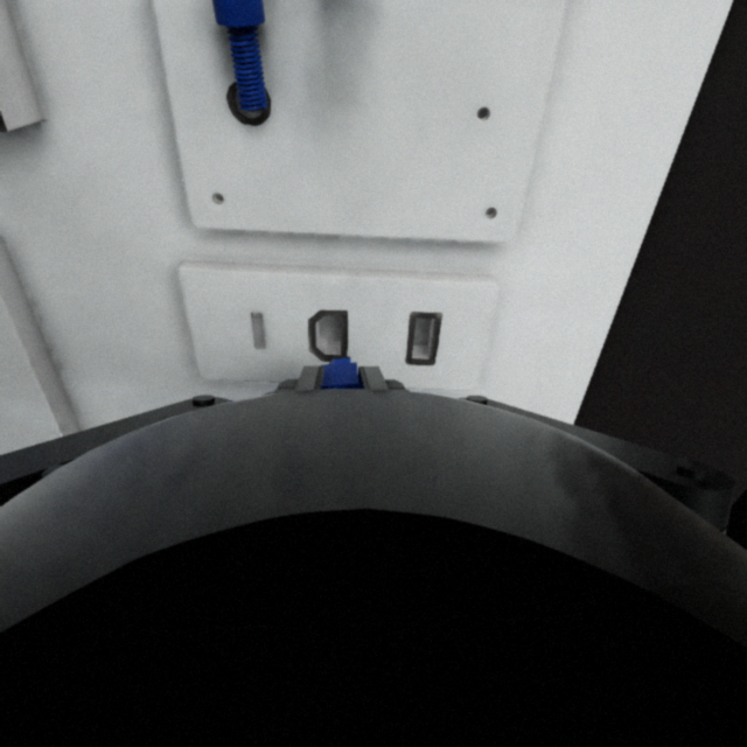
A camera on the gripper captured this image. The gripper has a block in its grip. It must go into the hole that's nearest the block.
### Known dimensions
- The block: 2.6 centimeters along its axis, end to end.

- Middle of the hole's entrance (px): [328, 336]
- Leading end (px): [341, 377]
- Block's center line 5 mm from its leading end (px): [341, 384]
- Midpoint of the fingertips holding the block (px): [341, 401]
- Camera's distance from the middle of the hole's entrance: 19.6 cm
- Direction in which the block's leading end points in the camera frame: [-0.06, -0.43, 0.90]
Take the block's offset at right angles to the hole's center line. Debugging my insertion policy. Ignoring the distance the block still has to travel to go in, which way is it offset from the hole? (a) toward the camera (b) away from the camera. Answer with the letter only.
b
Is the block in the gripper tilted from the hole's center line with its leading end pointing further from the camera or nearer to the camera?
Further
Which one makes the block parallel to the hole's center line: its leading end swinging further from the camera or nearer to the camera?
Nearer
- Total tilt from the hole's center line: 12°
